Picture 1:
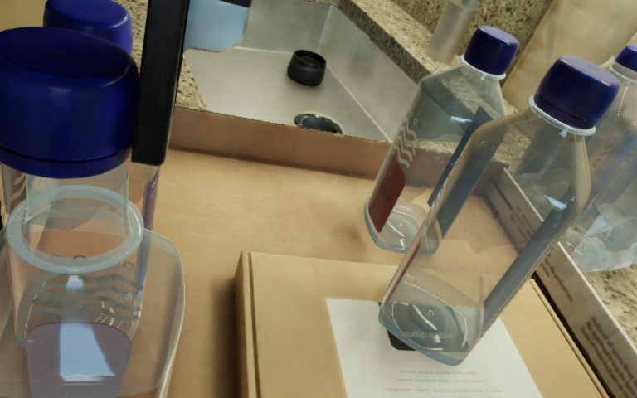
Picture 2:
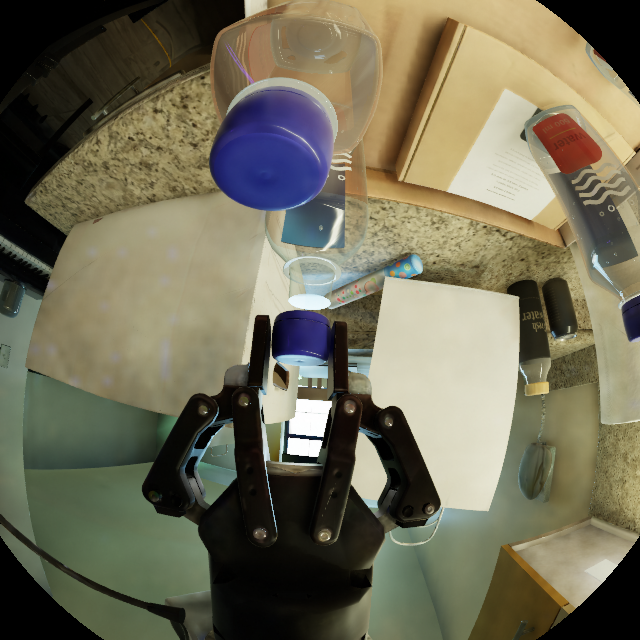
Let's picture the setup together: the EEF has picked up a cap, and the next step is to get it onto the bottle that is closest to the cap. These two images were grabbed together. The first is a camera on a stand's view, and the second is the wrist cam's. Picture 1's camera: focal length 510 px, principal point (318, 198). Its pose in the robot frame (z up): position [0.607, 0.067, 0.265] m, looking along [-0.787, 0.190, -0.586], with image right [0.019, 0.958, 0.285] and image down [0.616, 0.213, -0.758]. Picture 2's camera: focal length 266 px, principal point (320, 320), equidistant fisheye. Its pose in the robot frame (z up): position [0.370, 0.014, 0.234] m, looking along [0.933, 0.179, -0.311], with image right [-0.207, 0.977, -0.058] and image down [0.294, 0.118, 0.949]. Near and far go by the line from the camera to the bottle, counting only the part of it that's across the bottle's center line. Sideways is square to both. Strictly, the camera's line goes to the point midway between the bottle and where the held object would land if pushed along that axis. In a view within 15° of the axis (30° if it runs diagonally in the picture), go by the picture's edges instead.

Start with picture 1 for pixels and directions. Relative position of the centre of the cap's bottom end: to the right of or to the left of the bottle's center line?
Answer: Left
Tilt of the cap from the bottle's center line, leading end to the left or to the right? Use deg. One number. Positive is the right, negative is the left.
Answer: -1
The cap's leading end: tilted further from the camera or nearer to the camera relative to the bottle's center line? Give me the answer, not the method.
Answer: Nearer
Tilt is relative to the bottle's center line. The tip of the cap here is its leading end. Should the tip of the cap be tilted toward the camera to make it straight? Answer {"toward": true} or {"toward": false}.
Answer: {"toward": false}
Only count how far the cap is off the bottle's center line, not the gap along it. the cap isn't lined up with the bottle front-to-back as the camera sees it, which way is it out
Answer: forward, toward the camera
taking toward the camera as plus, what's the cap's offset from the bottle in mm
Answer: +2.5 mm
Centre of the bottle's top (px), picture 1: (78, 170)
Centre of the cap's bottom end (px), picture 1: (62, 143)
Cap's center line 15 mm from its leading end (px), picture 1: (63, 82)
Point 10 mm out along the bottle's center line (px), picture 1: (79, 136)
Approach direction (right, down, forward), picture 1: [-0.28, 0.76, 0.59]
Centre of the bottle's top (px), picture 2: (309, 302)
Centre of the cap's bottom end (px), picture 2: (302, 320)
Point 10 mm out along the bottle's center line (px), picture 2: (308, 320)
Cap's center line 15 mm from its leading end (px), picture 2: (300, 347)
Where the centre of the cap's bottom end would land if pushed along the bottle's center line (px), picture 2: (304, 304)
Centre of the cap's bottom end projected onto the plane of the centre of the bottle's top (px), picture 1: (63, 176)
